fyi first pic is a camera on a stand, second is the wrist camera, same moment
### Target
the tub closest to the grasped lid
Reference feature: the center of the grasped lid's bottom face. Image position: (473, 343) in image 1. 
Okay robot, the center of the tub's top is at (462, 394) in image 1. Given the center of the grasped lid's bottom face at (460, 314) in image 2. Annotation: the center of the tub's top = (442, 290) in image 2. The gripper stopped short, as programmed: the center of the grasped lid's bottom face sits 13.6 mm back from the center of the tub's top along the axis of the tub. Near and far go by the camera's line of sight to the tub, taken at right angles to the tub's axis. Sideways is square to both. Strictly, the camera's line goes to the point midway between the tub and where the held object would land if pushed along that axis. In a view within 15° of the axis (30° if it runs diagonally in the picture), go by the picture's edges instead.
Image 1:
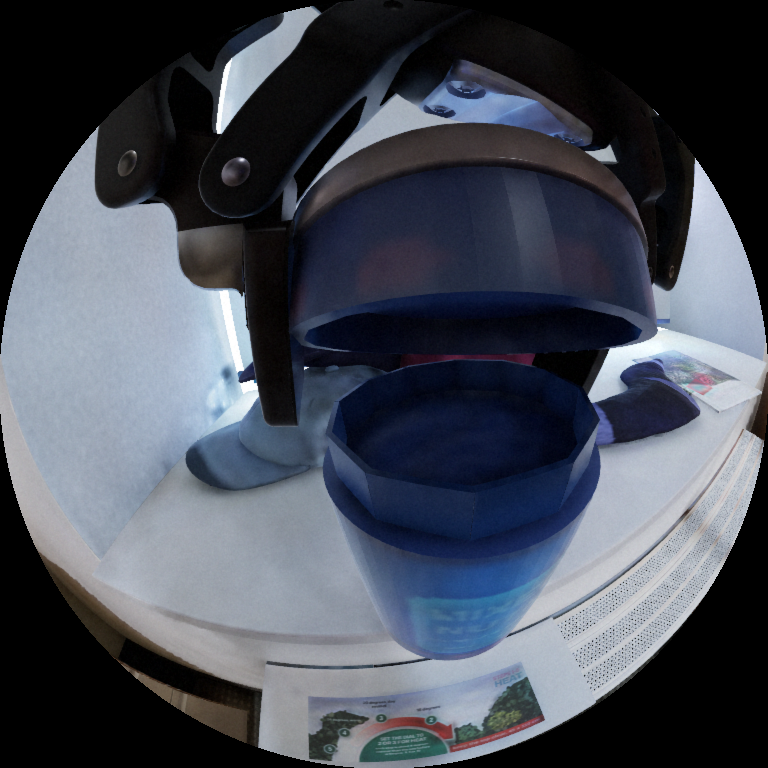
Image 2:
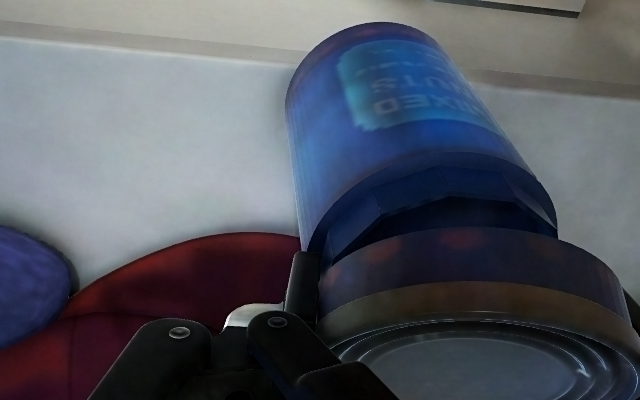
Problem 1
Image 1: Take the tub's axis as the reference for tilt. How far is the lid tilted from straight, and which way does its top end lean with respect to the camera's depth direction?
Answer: 18.4 degrees, top end away from the camera

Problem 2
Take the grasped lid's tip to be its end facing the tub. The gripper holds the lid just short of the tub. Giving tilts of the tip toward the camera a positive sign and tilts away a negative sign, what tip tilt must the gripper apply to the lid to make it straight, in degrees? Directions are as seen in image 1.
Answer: -18.4°

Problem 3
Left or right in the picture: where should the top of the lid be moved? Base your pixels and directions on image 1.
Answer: Left

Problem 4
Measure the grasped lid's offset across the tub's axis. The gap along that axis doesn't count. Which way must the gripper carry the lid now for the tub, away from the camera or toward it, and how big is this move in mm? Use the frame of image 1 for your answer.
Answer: Away from the camera, 4.6 mm.

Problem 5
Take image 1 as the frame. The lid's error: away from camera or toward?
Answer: Toward the camera.
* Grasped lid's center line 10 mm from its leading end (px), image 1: (470, 297)
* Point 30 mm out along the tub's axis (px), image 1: (453, 267)
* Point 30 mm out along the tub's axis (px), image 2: (478, 384)
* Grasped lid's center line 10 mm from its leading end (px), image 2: (462, 353)
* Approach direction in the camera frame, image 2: [-0.11, -0.59, 0.80]
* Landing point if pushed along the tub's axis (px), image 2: (444, 276)
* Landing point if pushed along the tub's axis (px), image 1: (474, 402)

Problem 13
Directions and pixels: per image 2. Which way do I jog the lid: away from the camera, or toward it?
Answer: away

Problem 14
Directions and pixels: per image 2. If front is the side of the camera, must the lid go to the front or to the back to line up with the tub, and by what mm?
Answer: To the back, 5.0 mm.

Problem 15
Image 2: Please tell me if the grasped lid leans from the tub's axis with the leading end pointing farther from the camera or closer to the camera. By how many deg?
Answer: 9.6° closer

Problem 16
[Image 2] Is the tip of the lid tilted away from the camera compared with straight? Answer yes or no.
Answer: no
